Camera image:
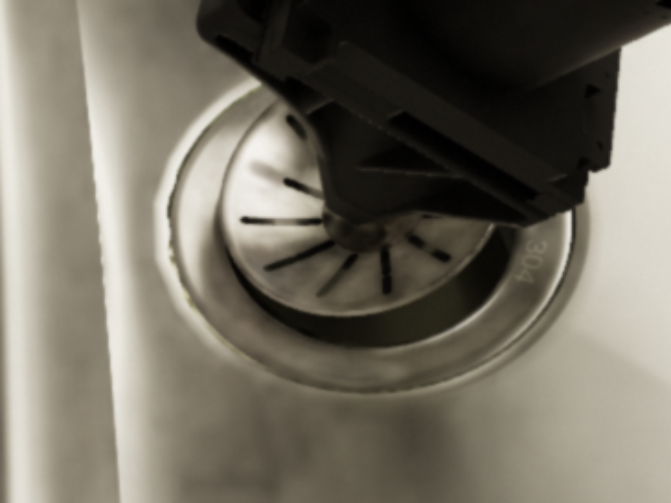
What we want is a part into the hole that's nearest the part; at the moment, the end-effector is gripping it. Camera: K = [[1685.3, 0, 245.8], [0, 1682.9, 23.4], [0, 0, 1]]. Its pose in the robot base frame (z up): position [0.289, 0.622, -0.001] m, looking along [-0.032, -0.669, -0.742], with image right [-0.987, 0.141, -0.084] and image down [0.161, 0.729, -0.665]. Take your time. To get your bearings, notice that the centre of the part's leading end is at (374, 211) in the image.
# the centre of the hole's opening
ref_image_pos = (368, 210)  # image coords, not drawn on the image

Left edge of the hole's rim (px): (160, 218)
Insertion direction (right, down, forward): [0.08, 0.66, 0.74]
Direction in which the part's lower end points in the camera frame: [0.30, 0.62, 0.73]
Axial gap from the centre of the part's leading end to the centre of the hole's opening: 5 mm
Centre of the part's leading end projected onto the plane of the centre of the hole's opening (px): (375, 222)
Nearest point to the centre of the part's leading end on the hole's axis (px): (368, 199)

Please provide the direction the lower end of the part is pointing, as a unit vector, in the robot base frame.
[-0.22, 0.01, -0.97]

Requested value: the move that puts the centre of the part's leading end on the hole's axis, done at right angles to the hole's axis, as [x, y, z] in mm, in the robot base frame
[1.1, -4.6, 0.0]

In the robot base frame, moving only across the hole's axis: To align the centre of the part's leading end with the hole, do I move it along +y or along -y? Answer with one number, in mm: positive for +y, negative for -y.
-5

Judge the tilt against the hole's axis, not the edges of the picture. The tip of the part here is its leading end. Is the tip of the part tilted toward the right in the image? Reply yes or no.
yes

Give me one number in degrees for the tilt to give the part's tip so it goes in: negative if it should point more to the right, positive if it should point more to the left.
+13°

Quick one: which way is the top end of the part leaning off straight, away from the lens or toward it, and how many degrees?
Toward the lens, 2°

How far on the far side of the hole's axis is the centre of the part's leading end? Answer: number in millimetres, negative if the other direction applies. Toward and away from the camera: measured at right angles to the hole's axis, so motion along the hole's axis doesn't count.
-4

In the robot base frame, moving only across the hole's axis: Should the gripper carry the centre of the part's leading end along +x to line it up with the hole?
Yes
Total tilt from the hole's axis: 13°
